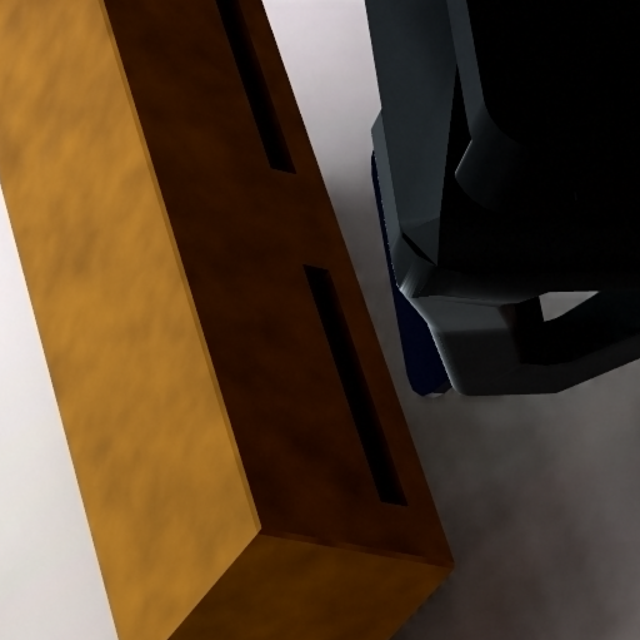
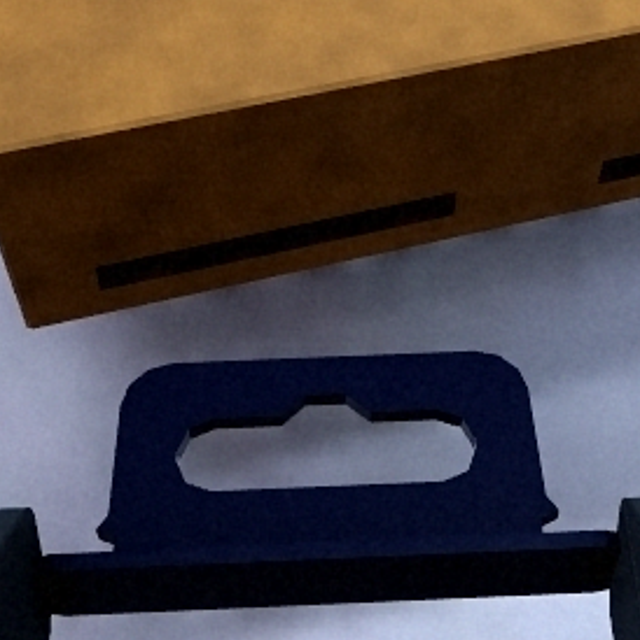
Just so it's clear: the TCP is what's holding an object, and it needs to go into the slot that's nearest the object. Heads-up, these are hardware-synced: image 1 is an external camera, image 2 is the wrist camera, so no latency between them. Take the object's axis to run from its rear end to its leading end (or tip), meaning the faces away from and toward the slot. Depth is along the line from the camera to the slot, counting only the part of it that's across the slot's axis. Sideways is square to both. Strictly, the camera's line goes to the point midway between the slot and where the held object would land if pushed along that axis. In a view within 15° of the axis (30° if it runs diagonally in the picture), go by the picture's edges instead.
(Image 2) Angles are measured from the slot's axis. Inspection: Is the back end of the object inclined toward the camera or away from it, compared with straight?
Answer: The back end is inclined 7° toward the camera.
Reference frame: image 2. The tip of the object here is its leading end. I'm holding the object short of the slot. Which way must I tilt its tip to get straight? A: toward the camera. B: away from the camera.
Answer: A
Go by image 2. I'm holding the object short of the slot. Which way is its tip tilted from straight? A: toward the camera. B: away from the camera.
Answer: B
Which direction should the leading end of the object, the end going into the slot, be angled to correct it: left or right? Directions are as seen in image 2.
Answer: left
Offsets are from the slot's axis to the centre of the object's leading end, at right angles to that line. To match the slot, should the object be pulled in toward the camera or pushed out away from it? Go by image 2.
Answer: Pushed out
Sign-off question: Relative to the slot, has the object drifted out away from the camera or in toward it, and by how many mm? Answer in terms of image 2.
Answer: In toward the camera, 7.6 mm
